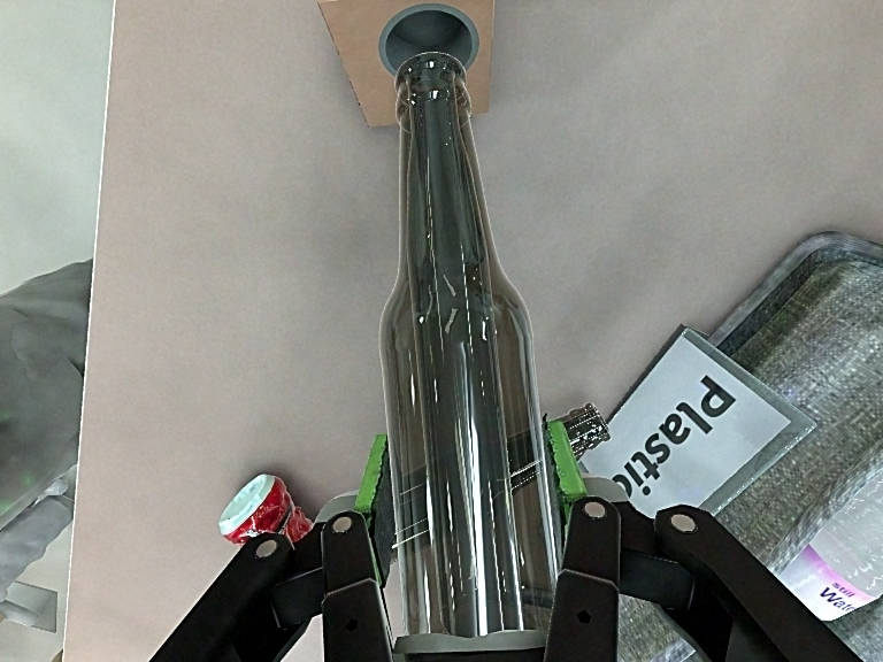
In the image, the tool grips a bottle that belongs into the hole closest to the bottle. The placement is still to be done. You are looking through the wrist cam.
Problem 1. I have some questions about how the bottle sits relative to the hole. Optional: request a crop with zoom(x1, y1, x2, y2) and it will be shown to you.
zoom(260, 0, 680, 420)
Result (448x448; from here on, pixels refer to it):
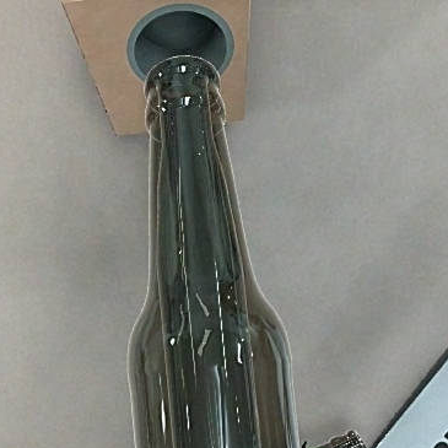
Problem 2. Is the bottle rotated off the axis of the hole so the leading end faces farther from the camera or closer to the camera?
closer
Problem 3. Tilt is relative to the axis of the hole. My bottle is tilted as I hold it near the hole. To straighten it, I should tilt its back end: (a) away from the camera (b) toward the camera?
b
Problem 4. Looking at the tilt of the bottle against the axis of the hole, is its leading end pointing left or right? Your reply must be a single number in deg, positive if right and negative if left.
-1
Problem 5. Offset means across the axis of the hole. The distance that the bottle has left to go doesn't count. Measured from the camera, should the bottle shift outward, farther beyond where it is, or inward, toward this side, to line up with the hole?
Inward
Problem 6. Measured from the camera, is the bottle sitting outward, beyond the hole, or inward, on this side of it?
Outward
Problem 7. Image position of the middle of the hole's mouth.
(180, 53)
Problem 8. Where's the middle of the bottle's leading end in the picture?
(181, 80)
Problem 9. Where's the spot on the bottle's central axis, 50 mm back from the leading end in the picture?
(195, 226)
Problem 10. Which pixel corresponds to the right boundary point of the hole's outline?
(227, 48)
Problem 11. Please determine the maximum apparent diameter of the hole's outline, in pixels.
93 px
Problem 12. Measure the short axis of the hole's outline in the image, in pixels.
76 px
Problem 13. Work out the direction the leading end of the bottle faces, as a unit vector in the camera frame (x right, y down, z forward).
[-0.09, -0.99, 0.06]
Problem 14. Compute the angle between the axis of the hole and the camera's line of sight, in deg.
47°
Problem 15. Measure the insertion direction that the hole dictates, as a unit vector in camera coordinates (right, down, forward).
[-0.08, -0.99, 0.14]
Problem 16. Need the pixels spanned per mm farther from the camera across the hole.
2.5
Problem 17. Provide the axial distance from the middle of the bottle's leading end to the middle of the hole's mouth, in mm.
4 mm
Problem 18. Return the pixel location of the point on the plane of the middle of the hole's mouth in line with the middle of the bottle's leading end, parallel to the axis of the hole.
(180, 69)
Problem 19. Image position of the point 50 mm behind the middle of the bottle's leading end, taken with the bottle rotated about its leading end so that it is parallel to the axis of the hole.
(193, 221)
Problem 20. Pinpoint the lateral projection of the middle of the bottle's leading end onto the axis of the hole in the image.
(181, 65)
